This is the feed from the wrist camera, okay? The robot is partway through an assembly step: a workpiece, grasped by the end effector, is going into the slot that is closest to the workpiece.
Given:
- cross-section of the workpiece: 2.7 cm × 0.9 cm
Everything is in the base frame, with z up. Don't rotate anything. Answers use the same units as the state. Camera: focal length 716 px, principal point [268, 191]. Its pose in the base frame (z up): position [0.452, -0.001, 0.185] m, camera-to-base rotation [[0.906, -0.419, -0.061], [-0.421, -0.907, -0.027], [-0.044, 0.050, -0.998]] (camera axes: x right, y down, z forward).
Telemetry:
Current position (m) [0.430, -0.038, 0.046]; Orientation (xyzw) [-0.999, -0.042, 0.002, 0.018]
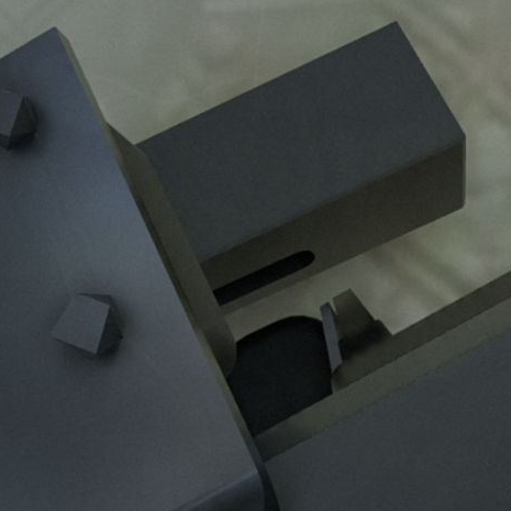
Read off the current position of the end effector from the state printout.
[0.430, -0.038, 0.046]
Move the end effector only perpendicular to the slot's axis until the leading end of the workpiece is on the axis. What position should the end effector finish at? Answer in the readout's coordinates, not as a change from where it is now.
[0.432, -0.034, 0.053]
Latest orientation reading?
[-0.999, -0.042, 0.002, 0.018]
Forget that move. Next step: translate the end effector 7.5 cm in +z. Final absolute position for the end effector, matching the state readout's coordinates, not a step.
[0.430, -0.038, 0.121]
